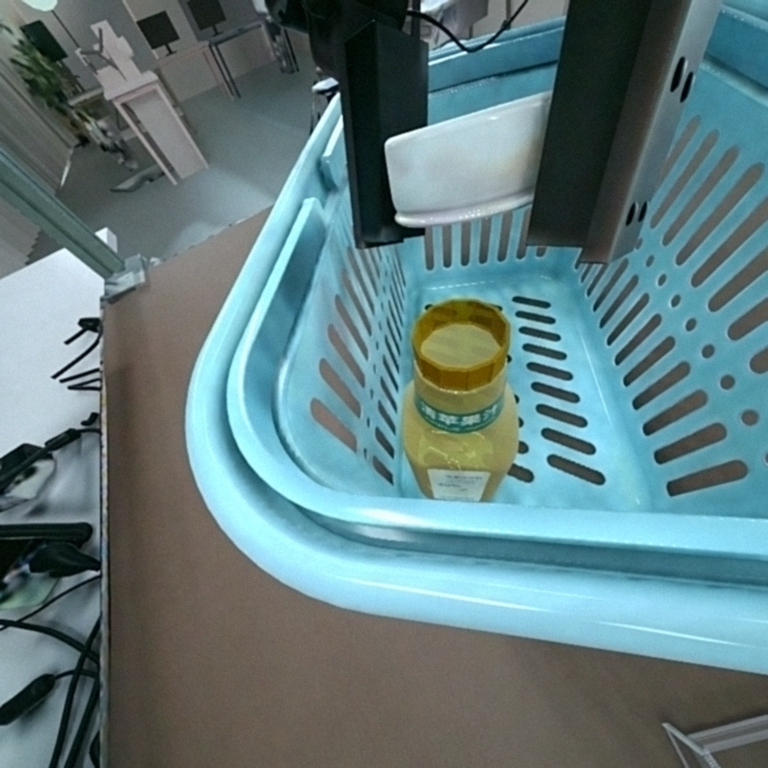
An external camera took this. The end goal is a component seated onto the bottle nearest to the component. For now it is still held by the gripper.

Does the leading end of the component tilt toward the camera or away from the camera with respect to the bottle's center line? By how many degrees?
Toward, 17 deg
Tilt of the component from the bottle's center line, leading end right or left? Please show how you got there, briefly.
Leading end at (468, 203)
10 mm back along its center line: (467, 155)
If it were straight, that would be at (470, 158)
The difference has a component of 3.5 px left
At about 4.47 px/mm, that's 3.5 / 4.47 = 0.8 mm
Its back end leans asin(0.8 / 10) = 5° that way, so its leading end points right
=> Right
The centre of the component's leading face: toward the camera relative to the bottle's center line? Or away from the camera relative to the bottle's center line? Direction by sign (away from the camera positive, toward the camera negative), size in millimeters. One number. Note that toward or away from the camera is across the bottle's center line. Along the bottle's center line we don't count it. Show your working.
Leading end at (468, 203), bottle at (459, 331)
Gap along the axis ≈ 34.7 mm
Pushed straight on, it lands at (464, 302)
Its miss has a component of 28.9 px away from the camera
Scale that way ≈ 2.1 px/mm
Offset = 28.9 / 2.1 = 13.8 mm
=> 13.8
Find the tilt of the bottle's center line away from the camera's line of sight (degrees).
41 deg
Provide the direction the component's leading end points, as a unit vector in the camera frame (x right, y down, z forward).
[0.22, 0.74, 0.63]
